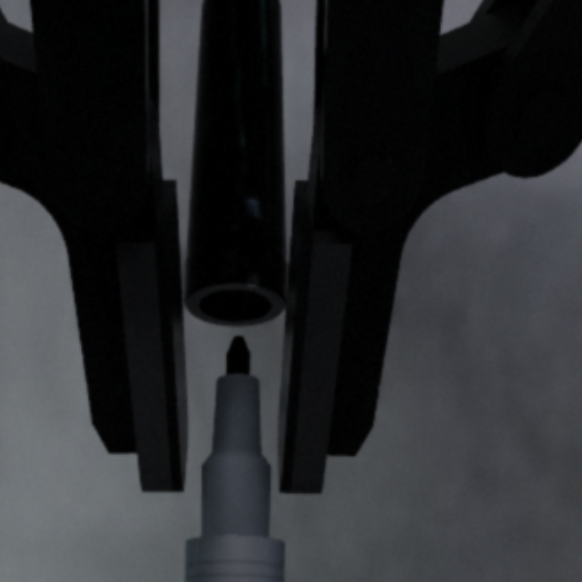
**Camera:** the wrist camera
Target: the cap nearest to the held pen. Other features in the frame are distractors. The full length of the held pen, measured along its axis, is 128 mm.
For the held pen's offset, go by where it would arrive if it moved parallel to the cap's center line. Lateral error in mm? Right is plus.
0.7 mm
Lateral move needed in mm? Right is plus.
-0.7 mm
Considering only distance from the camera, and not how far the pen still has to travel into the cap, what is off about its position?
It is too close to the camera
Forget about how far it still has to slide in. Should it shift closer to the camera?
No
